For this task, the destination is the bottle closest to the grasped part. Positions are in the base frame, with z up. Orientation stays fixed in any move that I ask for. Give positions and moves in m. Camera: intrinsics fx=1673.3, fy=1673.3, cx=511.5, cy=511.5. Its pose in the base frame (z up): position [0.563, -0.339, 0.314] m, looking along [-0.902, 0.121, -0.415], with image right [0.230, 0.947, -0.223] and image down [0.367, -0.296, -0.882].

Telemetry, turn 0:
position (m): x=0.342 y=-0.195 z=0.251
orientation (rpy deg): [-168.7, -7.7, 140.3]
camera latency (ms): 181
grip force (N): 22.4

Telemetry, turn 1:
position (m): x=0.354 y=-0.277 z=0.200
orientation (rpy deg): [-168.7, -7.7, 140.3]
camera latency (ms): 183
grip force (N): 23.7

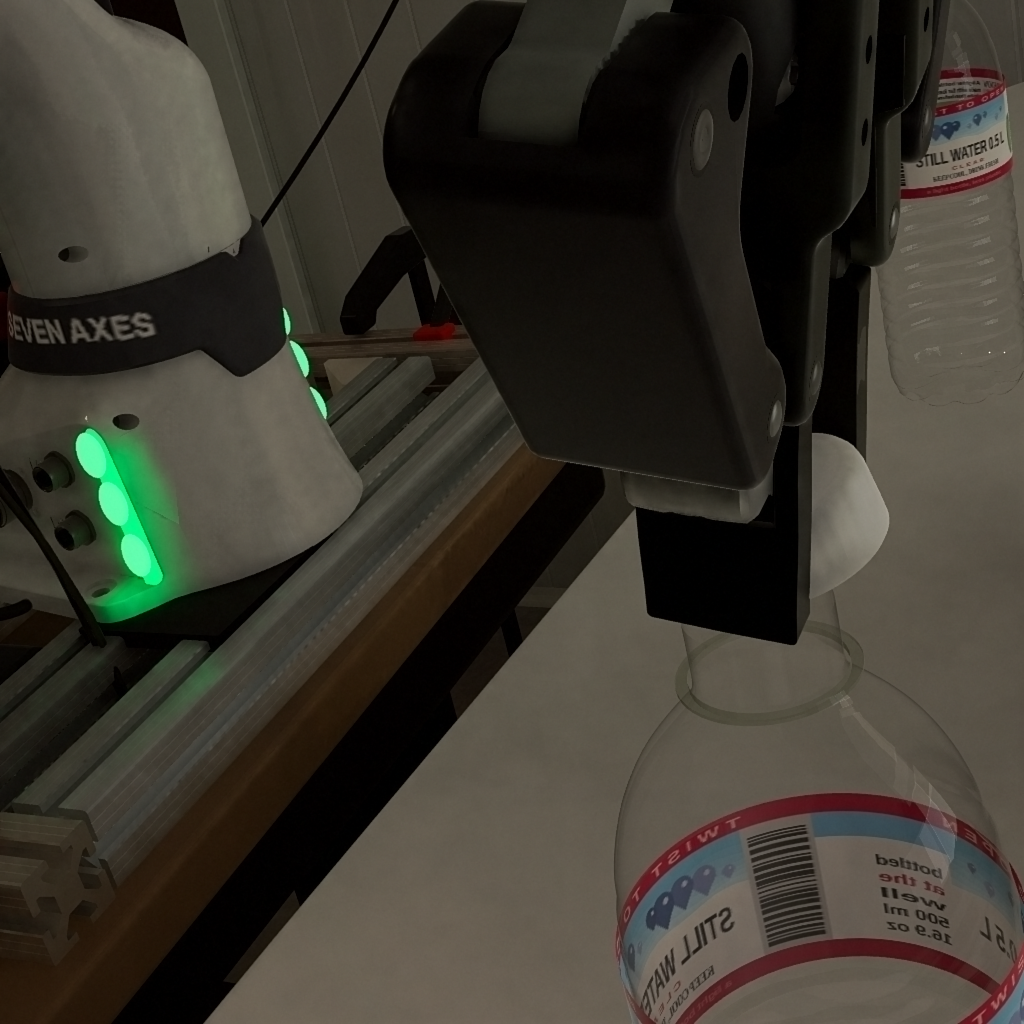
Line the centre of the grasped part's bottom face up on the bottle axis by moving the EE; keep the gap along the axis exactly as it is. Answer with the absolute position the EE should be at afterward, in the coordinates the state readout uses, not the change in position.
x=0.356 y=-0.285 z=0.200
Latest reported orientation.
[-168.7, -7.7, 140.3]
